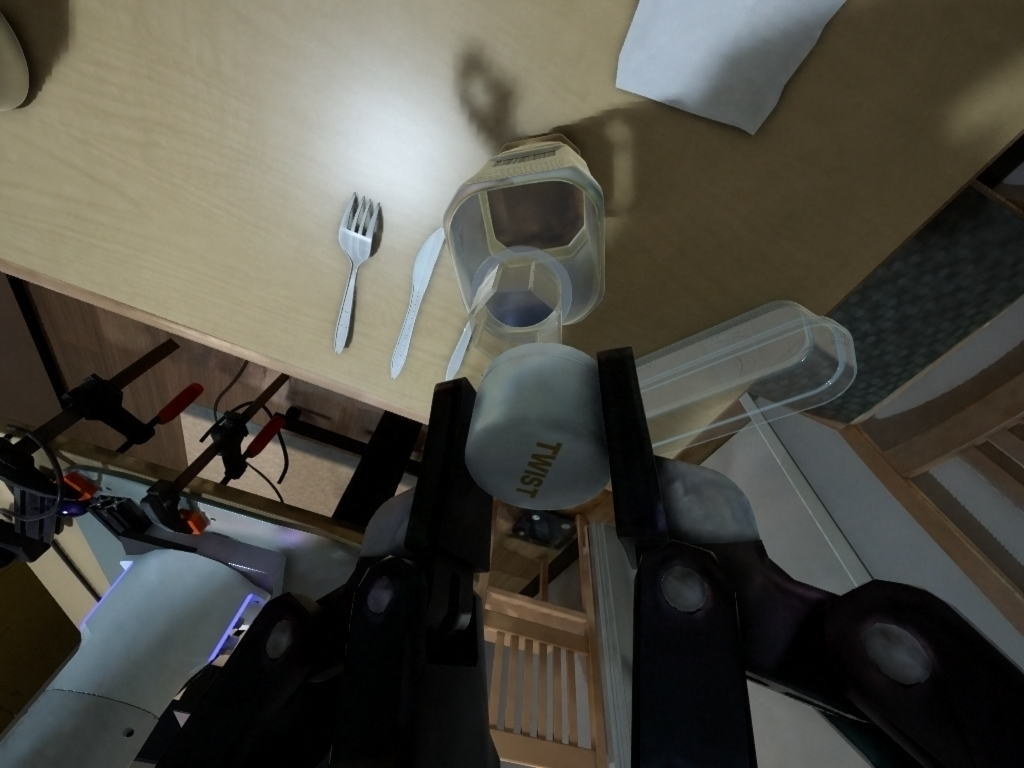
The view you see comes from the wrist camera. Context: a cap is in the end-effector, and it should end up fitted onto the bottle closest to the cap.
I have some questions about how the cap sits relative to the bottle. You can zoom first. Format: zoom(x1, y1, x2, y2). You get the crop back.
zoom(340, 230, 640, 530)
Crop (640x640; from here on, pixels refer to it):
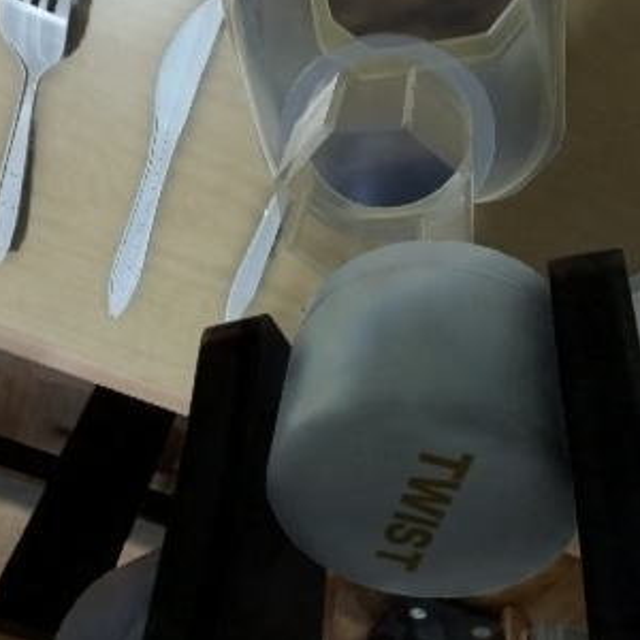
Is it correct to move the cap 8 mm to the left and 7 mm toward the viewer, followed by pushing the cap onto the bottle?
No. Swing the cap's tail end 3° to the right and 3° toward the viewer, pivoting on its leading end. Then make that move, and push it straight on.
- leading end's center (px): (434, 357)
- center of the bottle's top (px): (375, 213)
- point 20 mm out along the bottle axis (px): (361, 304)
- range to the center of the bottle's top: 10.4 cm
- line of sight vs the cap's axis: 42°
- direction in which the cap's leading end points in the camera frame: [0.13, -0.64, 0.75]
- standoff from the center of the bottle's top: 20 mm
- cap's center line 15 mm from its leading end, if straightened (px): (432, 454)
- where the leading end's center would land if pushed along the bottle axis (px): (436, 262)
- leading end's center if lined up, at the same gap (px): (361, 303)
